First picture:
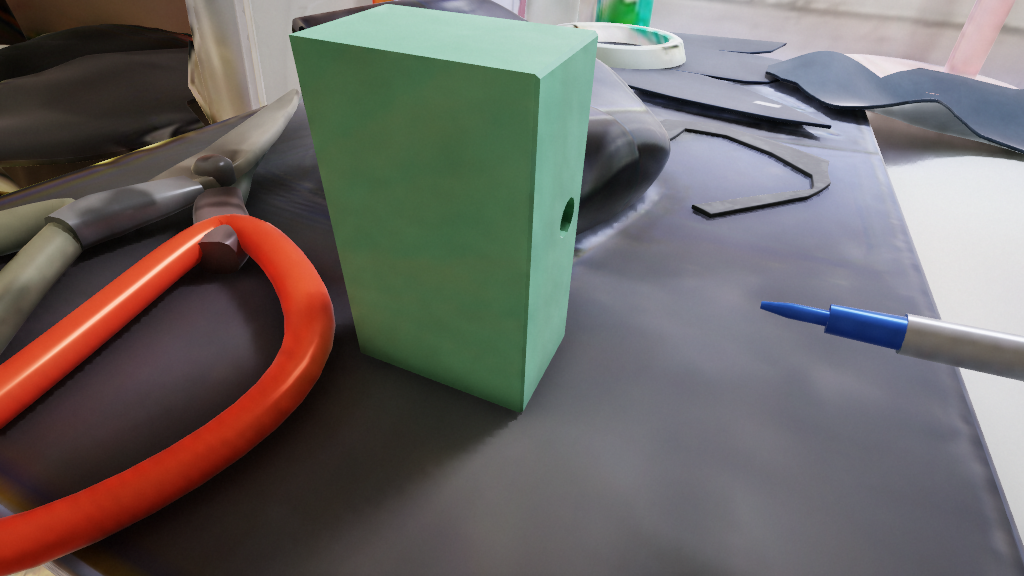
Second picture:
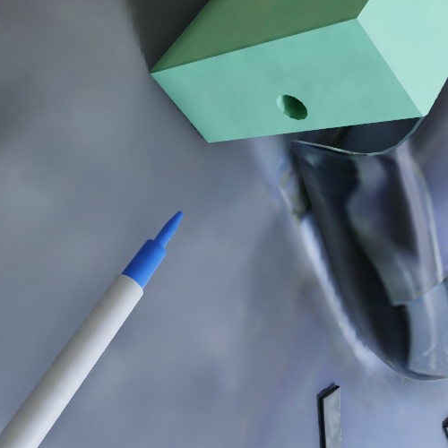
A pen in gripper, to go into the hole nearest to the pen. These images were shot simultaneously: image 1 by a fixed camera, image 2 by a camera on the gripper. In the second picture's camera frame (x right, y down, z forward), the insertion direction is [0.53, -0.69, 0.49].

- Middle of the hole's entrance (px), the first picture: (567, 217)
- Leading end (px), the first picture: (760, 304)
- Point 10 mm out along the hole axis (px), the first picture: (622, 231)
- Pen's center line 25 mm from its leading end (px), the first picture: (965, 346)
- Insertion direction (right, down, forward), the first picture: [-0.91, -0.27, 0.31]
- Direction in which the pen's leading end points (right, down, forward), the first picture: [-0.87, -0.21, 0.45]
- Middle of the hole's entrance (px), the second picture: (292, 107)
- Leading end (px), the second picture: (180, 213)
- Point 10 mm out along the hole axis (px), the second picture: (269, 141)
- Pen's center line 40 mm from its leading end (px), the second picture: (52, 393)
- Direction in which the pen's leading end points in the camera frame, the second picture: [0.49, -0.62, 0.62]
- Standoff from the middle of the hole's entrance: 34 mm
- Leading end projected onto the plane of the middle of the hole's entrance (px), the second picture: (266, 92)
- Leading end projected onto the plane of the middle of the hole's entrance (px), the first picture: (555, 249)

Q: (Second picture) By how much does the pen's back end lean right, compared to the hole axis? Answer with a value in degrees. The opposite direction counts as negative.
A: 0

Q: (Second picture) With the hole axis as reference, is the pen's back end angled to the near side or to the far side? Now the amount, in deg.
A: Near side, 9°

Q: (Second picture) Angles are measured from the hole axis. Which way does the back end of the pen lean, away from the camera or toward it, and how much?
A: Toward the camera, 9 degrees.
